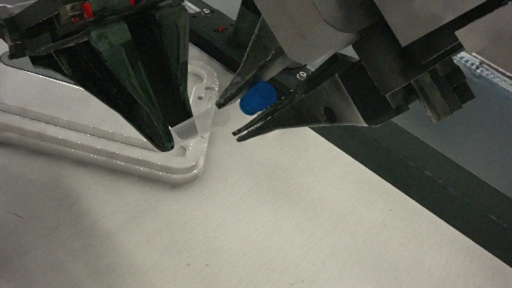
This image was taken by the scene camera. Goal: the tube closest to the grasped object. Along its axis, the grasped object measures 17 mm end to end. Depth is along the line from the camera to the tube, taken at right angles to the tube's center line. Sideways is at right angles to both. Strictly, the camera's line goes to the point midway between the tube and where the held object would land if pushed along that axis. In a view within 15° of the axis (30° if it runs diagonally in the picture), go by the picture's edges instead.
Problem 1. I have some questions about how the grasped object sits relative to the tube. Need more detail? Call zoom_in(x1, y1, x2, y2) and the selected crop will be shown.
zoom_in(200, 50, 300, 150)
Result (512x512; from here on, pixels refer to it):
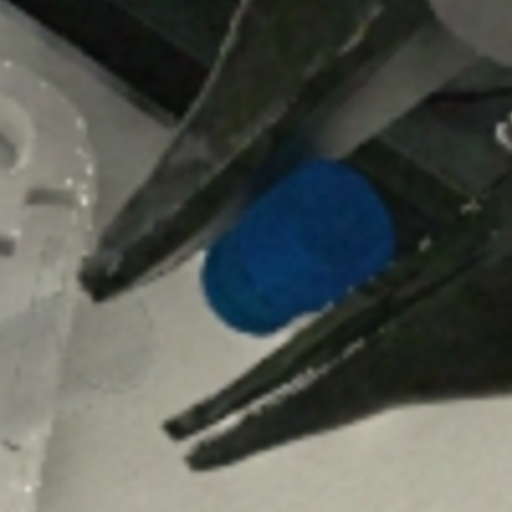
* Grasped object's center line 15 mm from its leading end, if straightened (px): (328, 249)
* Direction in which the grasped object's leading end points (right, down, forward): [-0.59, 0.35, 0.73]
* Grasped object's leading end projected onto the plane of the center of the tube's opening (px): (155, 330)
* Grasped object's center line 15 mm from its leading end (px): (330, 227)
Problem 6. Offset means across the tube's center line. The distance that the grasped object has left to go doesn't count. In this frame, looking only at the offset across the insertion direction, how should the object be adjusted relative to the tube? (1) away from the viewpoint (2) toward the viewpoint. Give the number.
2
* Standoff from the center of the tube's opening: 15 mm
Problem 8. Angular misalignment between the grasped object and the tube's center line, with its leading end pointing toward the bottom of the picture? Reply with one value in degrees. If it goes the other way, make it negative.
7
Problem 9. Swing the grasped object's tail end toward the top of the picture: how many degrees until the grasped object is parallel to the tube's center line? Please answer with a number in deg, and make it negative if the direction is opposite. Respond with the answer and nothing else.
-7
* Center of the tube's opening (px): (107, 333)
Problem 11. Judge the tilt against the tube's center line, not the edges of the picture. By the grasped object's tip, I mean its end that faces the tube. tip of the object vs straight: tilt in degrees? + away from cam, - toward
-6°
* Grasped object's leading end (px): (239, 291)
